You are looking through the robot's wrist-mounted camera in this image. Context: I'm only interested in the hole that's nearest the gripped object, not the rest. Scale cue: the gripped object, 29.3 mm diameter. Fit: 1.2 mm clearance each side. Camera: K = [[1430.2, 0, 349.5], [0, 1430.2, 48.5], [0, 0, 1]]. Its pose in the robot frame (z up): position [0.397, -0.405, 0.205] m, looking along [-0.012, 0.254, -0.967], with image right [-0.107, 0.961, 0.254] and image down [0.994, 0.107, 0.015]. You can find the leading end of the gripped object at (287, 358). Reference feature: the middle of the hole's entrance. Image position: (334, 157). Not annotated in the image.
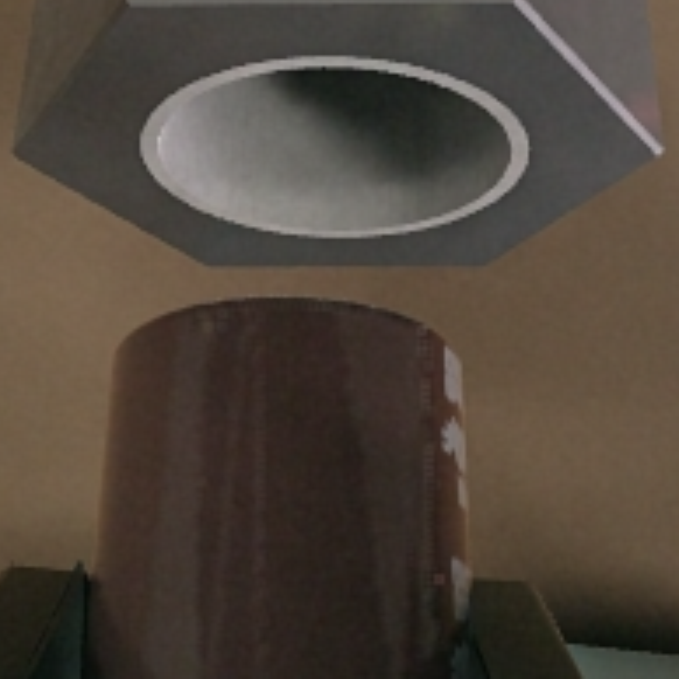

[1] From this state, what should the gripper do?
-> Shift the gripped object 3.6 mm to the right and 1.6 mm nearer to the camera. Then push it straight in.

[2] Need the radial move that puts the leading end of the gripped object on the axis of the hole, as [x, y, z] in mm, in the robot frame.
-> [-1.1, 3.1, 2.2]

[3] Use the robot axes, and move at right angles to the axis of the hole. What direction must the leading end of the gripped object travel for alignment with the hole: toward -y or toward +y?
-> +y

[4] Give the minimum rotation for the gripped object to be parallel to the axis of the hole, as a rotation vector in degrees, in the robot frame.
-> [0, 1, 0]

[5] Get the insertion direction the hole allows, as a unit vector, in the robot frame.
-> [-0.85, 0.06, -0.52]

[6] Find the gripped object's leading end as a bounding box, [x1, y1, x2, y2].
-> [112, 290, 460, 414]

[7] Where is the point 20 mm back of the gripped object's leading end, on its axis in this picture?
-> (281, 607)

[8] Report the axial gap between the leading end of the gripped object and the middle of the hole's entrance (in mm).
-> 18.4 mm

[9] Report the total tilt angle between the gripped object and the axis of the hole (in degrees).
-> 1.1°
